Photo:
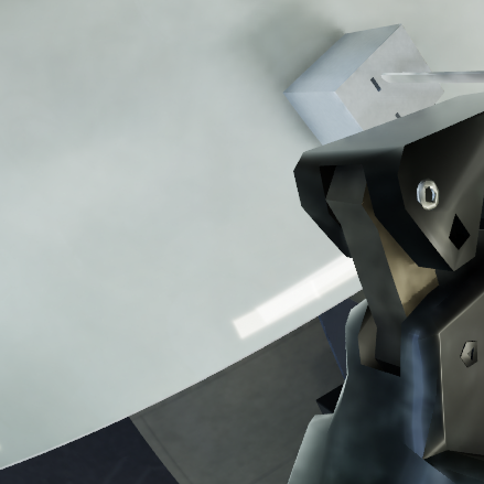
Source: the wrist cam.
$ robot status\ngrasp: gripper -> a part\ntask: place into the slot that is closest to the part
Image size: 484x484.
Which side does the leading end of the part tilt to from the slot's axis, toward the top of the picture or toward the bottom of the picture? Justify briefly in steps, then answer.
Leading end at [383, 78]
50 mm back along its center line: [466, 77]
If it were straight, that would be at [464, 72]
The difference has a component of 5.1 px toward the bottom of the picture
At about 2.64 px/mm, that's 5.1 / 2.64 = 1.9 mm
Its back end leans asin(1.9 / 50) = 2° that way, so its leading end points toward the top of the picture
Answer: Up

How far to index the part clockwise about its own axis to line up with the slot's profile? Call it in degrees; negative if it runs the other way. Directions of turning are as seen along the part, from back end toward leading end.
16

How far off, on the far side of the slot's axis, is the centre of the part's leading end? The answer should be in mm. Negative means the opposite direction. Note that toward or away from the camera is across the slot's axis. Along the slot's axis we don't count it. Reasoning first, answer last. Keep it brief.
Leading end at [383, 78], slot at [375, 84]
Gap along the axis ≈ 5.9 mm
Pushed straight in, it lands at [375, 78]
Its miss has a component of 0.5 px further from the camera
Scale that way ≈ 1.76 px/mm
Offset = 0.5 / 1.76 = 0.3 mm
Answer: 0.3

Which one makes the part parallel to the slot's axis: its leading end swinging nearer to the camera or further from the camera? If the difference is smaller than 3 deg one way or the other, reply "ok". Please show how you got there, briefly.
If it were straight, the part would be seen about 37° from end-on
It's seen about 38° from end-on
Its back end leans 38 - 37 = 1° further from the camera, so its leading end points nearer to the camera
Answer: ok

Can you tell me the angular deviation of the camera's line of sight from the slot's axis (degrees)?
37
